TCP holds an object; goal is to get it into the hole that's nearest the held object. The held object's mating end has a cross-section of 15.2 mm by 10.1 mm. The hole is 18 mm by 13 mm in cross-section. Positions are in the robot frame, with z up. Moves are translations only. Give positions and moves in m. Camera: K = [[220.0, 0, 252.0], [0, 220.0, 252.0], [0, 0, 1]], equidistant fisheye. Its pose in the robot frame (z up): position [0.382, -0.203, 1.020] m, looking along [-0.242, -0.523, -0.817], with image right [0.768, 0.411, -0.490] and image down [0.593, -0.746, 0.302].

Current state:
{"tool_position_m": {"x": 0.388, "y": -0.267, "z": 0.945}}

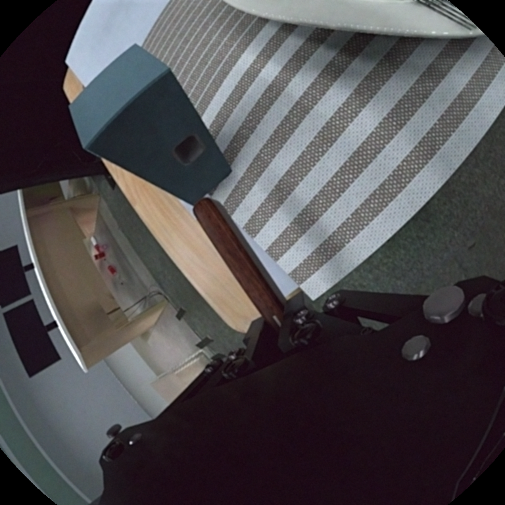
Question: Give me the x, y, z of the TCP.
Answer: {"x": 0.388, "y": -0.267, "z": 0.945}
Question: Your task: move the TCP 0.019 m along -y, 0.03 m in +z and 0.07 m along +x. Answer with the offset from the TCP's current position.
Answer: {"x": 0.070, "y": -0.019, "z": 0.030}
